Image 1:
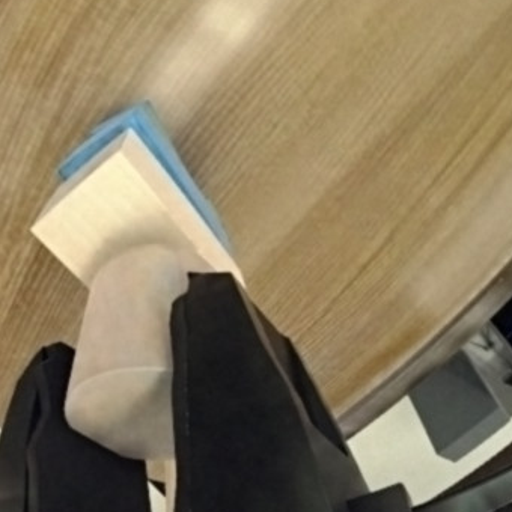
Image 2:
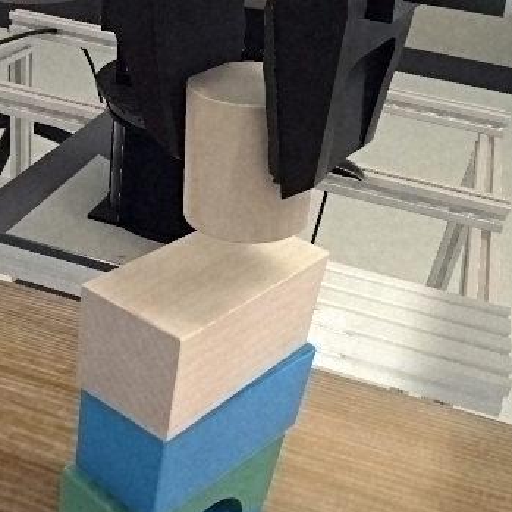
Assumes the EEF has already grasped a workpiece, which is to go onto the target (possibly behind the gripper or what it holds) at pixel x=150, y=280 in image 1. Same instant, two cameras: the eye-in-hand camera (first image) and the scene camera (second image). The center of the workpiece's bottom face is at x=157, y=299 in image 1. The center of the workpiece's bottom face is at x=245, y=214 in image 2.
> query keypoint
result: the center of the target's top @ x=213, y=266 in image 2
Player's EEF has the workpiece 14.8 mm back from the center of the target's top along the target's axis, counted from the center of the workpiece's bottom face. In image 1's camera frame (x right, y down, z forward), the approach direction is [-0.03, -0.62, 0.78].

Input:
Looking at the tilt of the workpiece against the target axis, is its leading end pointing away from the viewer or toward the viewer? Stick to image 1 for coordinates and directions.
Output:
toward
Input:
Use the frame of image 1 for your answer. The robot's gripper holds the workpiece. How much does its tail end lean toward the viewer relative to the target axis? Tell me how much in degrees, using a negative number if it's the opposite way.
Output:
-5
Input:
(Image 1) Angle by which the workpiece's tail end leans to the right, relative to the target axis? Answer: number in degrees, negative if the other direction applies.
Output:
-1
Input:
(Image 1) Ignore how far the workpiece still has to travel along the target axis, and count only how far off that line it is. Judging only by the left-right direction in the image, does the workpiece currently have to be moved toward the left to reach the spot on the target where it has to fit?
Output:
Yes
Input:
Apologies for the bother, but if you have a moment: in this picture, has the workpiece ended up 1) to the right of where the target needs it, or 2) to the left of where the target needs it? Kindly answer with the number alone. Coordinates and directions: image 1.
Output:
1
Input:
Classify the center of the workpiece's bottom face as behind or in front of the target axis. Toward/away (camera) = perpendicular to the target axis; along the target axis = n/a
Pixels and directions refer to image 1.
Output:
in front
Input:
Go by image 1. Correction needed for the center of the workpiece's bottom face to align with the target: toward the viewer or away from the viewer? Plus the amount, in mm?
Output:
away, 5 mm
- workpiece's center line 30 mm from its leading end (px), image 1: x=152, y=423
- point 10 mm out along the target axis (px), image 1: x=149, y=304
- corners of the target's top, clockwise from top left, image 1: x=25, y=228, x=120, y=150, x=259, y=327, x=173, y=372
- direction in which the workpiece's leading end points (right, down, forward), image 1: [-0.01, -0.69, 0.72]
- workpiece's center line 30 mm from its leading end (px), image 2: x=256, y=82
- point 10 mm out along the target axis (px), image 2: x=219, y=228
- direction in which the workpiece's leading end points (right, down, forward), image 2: [-0.01, 0.81, 0.59]
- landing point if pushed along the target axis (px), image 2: x=235, y=270
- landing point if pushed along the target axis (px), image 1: x=158, y=263
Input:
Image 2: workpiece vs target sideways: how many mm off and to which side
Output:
5 mm, right
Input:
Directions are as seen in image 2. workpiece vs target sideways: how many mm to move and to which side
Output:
5 mm, left
